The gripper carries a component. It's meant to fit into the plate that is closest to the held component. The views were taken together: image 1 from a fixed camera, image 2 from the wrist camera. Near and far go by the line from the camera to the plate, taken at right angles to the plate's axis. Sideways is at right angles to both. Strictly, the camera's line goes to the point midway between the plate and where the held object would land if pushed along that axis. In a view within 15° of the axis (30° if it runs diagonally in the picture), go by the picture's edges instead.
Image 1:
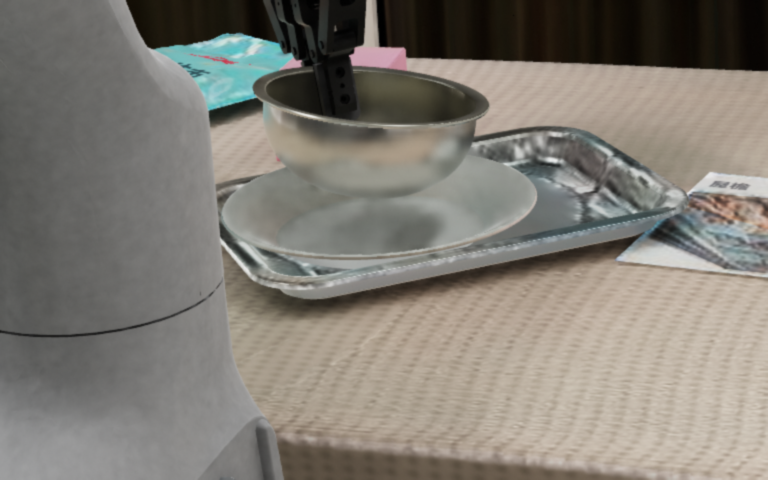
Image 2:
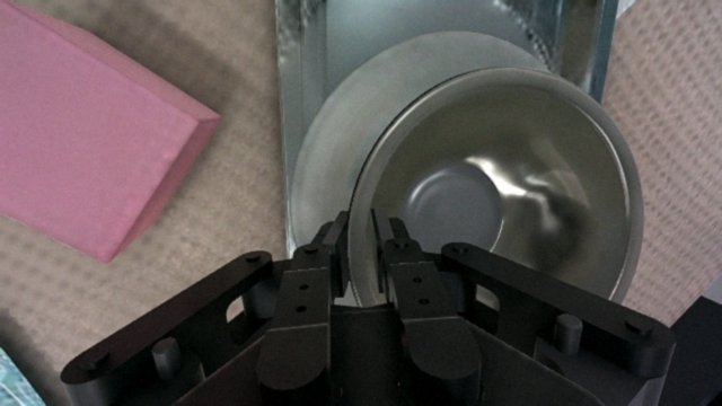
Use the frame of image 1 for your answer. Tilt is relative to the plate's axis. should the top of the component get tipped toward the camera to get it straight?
yes

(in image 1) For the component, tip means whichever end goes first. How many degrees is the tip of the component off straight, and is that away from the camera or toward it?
3°, toward the camera

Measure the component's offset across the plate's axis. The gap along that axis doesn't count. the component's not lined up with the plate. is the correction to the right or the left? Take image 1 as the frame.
to the right

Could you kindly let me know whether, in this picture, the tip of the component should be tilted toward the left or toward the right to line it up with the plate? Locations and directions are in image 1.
The tip should be tilted toward the right.

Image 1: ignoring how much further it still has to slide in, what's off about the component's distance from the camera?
it's too far

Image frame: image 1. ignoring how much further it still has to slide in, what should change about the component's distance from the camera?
make it closer

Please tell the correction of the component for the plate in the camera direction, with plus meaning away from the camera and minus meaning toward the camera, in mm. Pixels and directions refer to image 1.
-2.3 mm
